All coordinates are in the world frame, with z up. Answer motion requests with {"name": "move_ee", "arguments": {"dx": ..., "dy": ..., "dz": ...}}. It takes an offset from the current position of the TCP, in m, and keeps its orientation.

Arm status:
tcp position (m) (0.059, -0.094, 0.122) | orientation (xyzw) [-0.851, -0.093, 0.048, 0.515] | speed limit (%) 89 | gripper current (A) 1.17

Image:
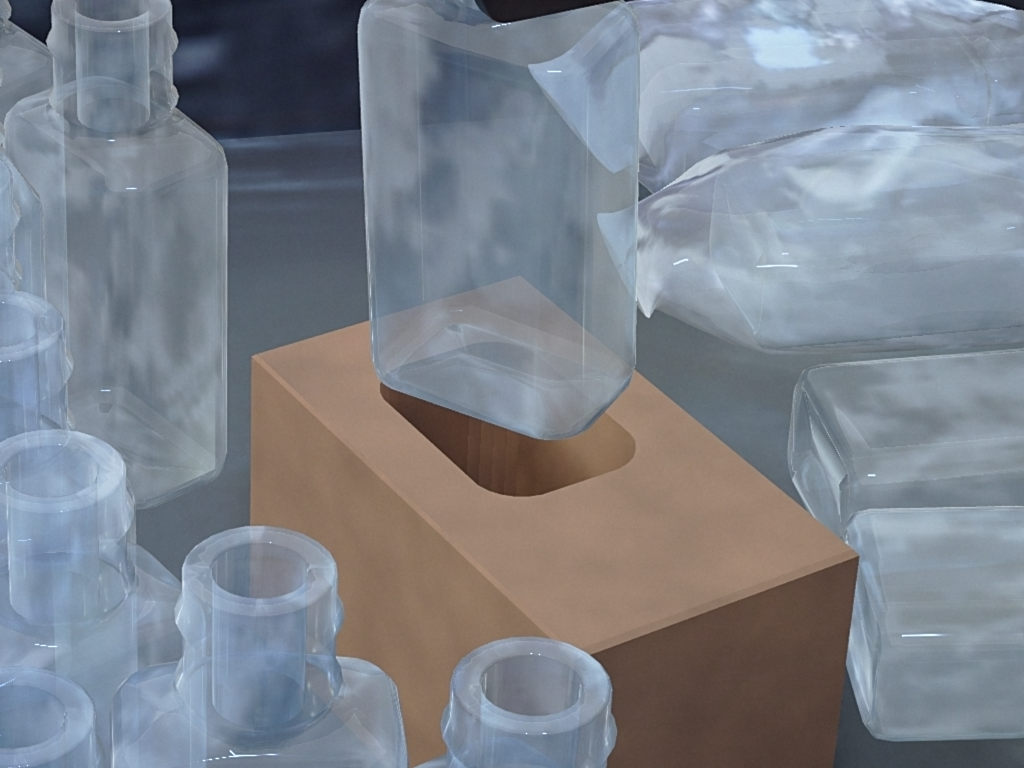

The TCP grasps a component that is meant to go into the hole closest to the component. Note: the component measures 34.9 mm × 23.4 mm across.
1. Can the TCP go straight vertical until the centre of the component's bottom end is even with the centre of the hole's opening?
{"name": "move_ee", "arguments": {"dx": 0.000, "dy": 0.000, "dz": -0.005}}
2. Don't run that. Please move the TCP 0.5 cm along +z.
{"name": "move_ee", "arguments": {"dx": 0.000, "dy": 0.000, "dz": 0.005}}
